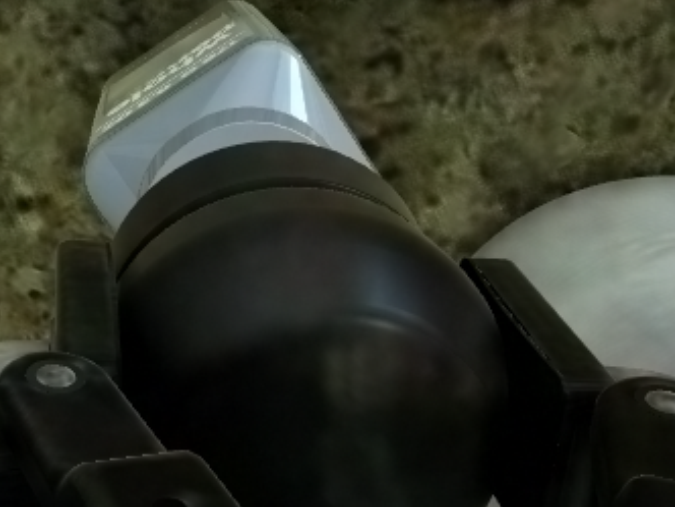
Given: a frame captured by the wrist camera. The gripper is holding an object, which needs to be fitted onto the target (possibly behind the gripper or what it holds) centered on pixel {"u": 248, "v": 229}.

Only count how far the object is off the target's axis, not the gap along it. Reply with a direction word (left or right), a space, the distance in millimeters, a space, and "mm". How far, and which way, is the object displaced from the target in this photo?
left 2.8 mm
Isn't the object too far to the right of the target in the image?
No
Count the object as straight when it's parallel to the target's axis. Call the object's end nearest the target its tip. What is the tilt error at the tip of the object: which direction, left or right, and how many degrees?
Left, 4°
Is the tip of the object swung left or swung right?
It's swung left.
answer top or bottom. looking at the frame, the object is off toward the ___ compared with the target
top
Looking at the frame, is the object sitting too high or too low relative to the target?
Too high
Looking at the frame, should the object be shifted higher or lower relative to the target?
Lower
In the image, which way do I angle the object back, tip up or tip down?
Tip down
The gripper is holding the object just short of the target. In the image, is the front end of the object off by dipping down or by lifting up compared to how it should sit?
up
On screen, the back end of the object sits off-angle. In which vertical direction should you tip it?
Up
